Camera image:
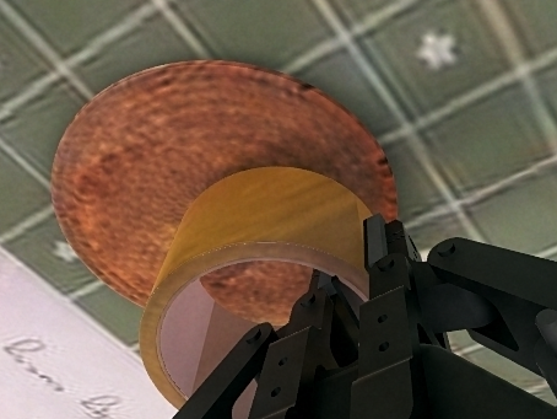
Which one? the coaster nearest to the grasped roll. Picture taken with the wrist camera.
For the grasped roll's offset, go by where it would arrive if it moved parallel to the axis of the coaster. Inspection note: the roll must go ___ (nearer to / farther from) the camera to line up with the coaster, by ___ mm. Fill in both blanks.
Nearer to, 5.3 mm
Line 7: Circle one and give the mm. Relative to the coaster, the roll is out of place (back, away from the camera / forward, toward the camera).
Back, away from the camera, 5.3 mm
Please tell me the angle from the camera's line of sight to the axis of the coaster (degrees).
45
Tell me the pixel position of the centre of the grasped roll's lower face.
(279, 258)
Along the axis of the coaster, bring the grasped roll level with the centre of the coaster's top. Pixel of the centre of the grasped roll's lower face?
(281, 238)
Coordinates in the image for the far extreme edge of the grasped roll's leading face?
(264, 336)
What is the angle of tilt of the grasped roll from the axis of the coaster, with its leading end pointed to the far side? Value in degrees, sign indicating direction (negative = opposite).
+8
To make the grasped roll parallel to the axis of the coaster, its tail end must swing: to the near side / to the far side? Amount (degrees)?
8° to the far side
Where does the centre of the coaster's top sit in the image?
(224, 221)
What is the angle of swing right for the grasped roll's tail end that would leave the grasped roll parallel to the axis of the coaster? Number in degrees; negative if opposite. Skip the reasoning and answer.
+1
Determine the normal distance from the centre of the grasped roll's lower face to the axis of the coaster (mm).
27.3
